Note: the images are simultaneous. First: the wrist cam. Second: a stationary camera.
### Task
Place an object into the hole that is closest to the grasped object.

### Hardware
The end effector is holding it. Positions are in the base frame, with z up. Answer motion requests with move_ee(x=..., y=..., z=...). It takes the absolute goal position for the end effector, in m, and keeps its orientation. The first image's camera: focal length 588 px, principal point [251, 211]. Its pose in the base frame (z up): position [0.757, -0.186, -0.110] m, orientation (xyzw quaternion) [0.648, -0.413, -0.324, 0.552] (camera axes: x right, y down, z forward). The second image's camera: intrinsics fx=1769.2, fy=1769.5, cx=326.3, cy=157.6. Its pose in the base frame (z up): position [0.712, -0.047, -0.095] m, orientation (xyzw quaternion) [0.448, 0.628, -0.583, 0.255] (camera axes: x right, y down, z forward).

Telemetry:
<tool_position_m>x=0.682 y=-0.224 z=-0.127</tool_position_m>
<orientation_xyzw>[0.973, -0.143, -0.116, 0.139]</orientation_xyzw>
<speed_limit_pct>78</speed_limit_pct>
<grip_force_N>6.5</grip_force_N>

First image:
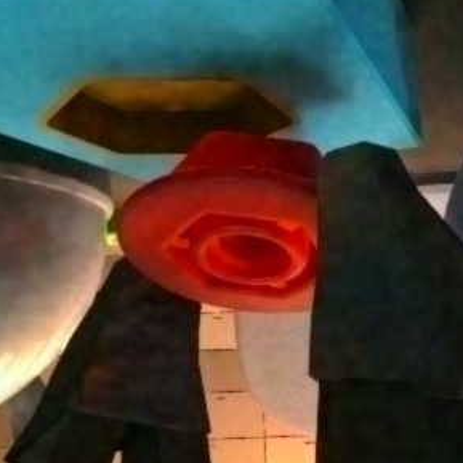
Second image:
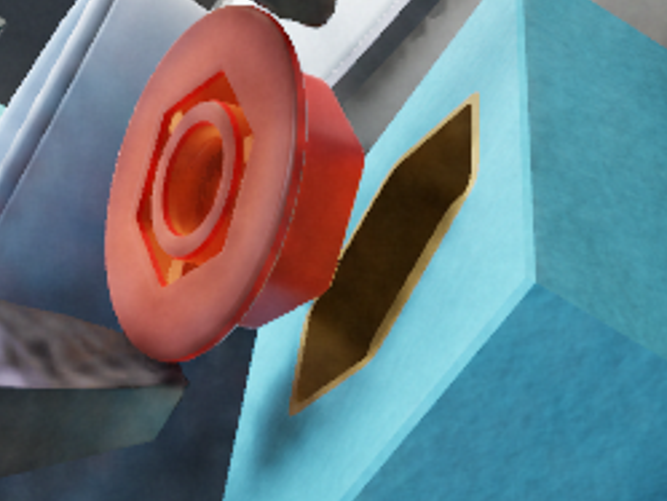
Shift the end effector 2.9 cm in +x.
move_ee(x=0.711, y=-0.224, z=-0.127)
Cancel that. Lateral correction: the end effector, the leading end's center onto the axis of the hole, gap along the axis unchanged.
move_ee(x=0.684, y=-0.210, z=-0.127)
